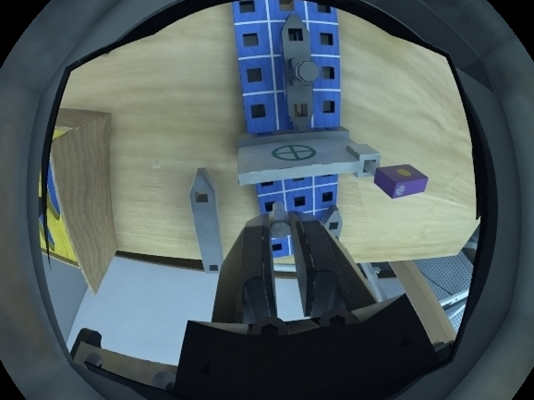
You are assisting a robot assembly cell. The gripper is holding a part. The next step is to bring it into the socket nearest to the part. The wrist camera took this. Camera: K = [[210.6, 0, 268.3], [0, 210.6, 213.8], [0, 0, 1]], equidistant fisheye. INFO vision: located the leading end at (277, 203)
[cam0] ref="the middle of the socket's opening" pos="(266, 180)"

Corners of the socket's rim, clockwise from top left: (260, 176), (271, 174), (273, 184), (261, 186)
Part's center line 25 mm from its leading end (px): (280, 228)
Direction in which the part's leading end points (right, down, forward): [-0.01, -0.51, 0.86]
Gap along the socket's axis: 27 mm
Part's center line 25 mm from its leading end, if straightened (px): (285, 232)
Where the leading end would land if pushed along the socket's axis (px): (272, 182)
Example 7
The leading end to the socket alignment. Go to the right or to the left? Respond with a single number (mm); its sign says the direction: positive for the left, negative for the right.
3
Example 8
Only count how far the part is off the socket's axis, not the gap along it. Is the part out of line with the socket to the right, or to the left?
right
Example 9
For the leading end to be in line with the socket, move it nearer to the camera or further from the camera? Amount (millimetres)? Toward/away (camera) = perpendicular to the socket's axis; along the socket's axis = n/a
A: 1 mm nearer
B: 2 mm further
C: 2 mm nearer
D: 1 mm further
C
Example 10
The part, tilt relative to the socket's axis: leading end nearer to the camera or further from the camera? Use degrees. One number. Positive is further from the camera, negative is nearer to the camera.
7
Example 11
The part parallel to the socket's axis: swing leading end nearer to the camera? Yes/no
Yes
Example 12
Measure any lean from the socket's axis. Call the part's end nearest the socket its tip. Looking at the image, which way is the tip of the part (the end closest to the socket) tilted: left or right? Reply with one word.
right
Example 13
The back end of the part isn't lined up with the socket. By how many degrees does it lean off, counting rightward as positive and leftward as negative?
-5°
